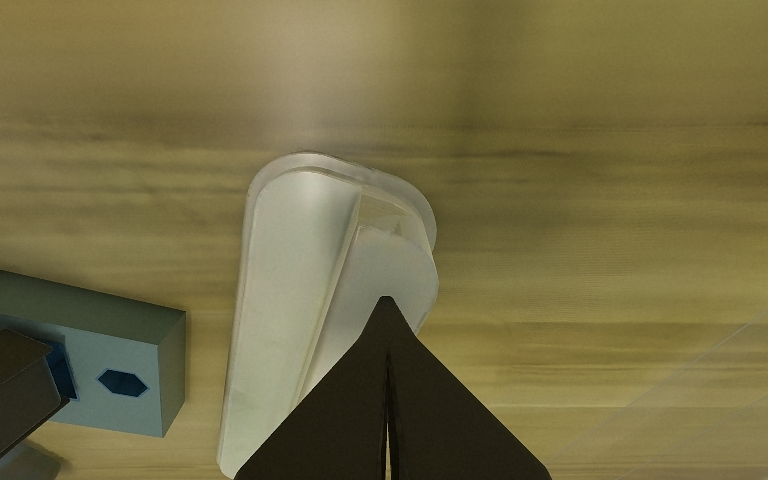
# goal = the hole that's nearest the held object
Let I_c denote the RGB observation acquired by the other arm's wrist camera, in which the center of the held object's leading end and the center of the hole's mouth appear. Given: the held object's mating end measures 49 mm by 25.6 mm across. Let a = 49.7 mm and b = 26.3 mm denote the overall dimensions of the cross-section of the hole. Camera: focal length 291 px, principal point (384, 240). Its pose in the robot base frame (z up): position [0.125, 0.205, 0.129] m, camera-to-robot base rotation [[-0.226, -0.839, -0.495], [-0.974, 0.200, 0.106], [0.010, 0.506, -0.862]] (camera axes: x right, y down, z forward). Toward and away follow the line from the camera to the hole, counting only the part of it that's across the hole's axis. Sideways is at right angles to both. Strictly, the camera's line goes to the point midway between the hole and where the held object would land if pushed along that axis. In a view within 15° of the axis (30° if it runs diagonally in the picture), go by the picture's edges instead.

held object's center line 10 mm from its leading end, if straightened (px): (23, 382)
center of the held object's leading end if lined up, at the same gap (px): (38, 373)
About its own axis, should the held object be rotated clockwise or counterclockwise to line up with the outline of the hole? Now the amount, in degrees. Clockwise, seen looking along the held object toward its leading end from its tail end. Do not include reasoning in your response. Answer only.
0.0 degrees
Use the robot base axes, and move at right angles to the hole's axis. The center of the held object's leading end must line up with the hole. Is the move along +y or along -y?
+y
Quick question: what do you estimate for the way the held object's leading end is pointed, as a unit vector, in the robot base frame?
[-0.10, -0.18, -0.98]
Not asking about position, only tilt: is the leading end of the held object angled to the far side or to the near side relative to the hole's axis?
near side
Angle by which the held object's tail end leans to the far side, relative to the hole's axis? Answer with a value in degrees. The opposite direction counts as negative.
7.1
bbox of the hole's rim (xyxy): [1, 334, 77, 399]
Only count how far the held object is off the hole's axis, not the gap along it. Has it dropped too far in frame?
No
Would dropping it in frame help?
Yes
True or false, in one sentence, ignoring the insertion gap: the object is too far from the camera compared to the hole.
False, it is not too far from the camera.
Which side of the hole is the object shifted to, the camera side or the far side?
The camera side, 10 mm.
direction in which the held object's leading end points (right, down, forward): [0.19, -0.45, 0.88]
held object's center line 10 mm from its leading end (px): (19, 381)
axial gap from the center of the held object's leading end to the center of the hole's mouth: 2 mm
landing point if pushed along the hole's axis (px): (47, 361)
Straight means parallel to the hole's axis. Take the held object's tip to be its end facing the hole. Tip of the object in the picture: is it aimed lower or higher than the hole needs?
lower
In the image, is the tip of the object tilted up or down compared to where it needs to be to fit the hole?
down
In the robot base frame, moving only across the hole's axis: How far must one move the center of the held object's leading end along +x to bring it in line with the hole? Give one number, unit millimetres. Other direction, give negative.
-5
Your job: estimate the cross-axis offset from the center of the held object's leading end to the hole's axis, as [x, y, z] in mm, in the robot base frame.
[-5.3, 8.4, 0.0]
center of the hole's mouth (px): (42, 369)
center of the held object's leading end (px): (43, 364)
